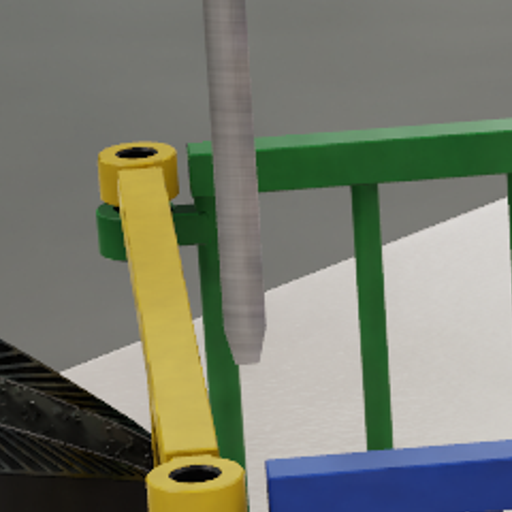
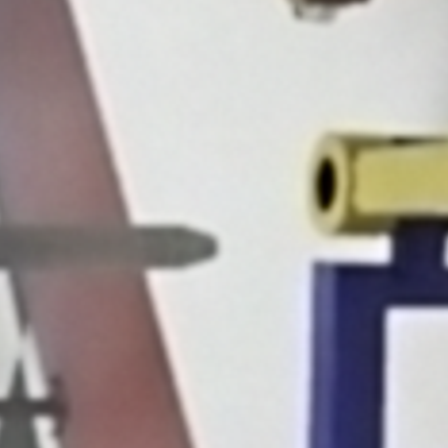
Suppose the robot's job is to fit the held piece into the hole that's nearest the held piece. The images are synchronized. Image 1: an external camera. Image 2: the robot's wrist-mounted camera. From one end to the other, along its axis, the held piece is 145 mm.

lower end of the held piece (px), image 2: (212, 246)
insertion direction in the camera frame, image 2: [0.97, 0.01, 0.25]
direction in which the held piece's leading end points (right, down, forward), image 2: [0.90, -0.01, 0.44]
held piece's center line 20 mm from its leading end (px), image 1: (238, 221)
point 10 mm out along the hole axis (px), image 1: (190, 407)
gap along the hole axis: 15.9 mm
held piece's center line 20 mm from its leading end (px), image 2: (79, 247)
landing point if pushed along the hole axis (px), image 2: (324, 248)
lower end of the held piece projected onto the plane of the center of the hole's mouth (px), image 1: (254, 468)

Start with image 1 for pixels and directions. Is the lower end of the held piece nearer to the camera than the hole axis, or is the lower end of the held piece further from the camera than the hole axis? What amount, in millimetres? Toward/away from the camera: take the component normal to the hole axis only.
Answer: 0.2 mm further
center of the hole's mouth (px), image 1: (195, 473)
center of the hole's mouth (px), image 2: (325, 184)
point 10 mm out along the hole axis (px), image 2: (255, 182)

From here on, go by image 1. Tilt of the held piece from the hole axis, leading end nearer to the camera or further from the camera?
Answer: nearer

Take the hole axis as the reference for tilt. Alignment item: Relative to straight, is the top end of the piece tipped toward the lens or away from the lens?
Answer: The top end is tipped 12° away from the lens.
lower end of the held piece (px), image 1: (247, 363)
